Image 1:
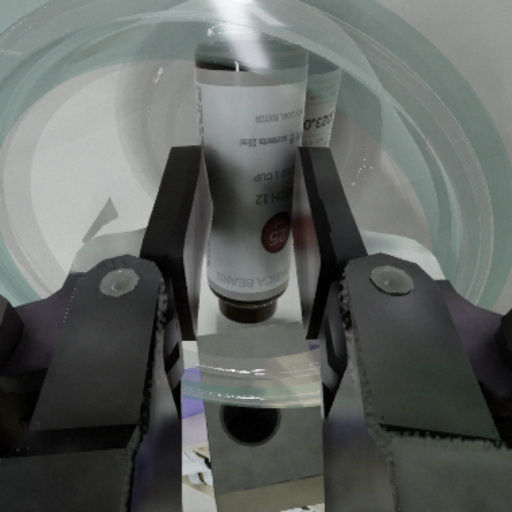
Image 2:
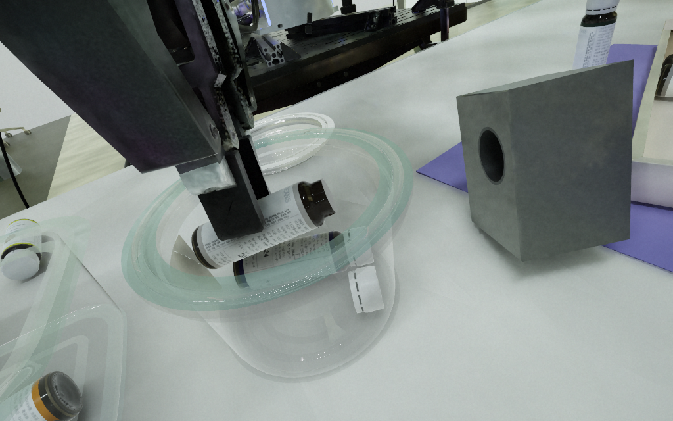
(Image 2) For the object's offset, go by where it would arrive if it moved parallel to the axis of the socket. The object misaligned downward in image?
Yes
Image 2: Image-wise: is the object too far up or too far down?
Too far down
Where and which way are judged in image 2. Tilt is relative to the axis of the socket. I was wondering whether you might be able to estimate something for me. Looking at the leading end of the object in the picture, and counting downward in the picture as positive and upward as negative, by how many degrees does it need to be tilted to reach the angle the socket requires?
+10°
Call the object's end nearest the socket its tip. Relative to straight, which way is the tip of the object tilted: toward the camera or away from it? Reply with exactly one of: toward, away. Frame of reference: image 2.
toward
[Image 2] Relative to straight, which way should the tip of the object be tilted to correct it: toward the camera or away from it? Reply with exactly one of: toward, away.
away
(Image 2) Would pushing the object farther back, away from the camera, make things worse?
No
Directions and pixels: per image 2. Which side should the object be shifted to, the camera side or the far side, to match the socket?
The far side, 2.0 mm.
